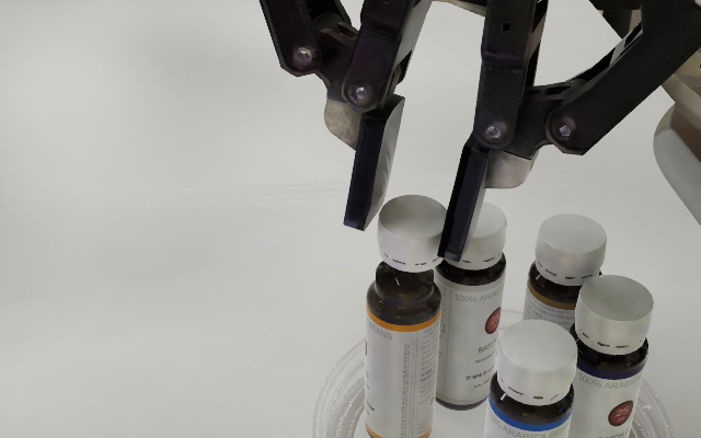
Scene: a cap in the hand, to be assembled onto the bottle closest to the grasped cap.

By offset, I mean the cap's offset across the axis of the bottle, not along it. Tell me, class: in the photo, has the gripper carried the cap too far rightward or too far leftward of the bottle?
It has carried it too far rightward.
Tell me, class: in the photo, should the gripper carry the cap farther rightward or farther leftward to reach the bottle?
It should carry it farther leftward.
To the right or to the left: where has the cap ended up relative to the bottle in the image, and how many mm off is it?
To the right, 1.9 mm
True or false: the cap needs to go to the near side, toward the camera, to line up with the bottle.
True
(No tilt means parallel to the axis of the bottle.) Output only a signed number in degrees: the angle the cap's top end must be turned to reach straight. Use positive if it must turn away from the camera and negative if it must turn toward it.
4
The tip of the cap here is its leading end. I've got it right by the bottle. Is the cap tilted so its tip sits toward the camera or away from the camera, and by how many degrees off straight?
Tip away from the camera, 4°
